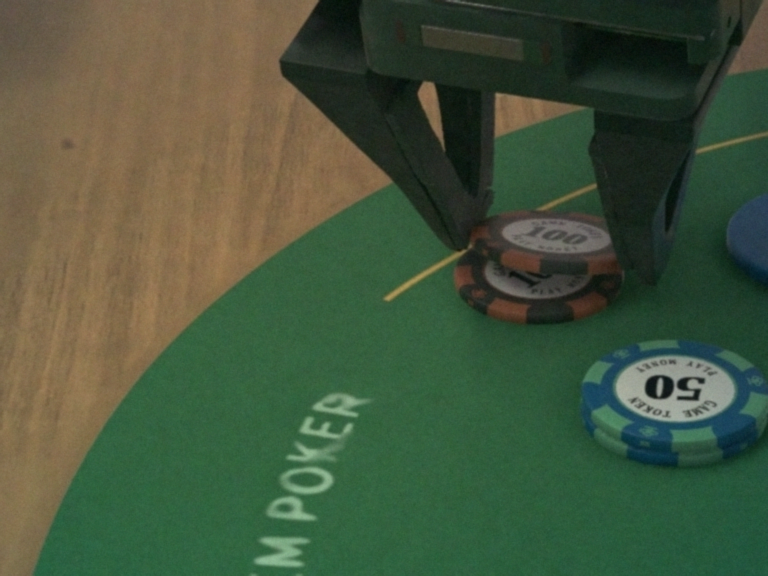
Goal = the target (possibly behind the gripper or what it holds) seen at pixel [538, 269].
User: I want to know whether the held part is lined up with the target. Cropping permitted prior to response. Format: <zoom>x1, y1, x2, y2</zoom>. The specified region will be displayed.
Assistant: <zoom>370, 80, 680, 390</zoom>
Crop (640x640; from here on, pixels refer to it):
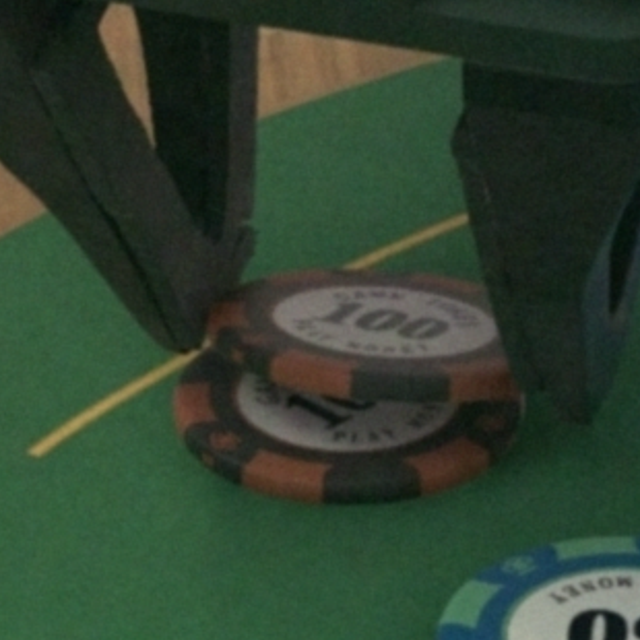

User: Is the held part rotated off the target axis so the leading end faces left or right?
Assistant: Left

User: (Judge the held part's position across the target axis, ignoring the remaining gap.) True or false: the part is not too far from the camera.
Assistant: True

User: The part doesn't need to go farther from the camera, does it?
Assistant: Yes, it does.

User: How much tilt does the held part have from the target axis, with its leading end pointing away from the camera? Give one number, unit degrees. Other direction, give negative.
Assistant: -12.2

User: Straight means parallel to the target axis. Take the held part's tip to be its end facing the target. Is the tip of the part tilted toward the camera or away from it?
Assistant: toward

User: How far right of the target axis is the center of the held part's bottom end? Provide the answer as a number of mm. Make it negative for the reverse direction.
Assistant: +3.9

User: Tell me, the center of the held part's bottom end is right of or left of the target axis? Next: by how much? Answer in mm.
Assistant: Right, 3.9 mm

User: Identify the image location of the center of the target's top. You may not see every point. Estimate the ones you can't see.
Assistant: [348, 391]

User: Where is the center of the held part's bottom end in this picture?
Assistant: [382, 347]

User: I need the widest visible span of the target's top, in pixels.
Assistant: 347 px

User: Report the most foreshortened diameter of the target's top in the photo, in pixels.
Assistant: 178 px

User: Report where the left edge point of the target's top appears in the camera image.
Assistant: [172, 392]

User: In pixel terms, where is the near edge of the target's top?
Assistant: [348, 484]

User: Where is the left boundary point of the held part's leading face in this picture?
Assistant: [206, 335]

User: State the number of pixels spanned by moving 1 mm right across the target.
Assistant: 8.8

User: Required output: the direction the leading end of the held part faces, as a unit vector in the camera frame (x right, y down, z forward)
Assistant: [-0.05, 0.94, 0.33]

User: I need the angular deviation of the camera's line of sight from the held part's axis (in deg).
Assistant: 71.7 degrees

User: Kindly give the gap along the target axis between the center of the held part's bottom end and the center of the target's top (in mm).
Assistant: 6.6 mm

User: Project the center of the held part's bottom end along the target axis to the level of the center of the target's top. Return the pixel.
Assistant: [382, 397]
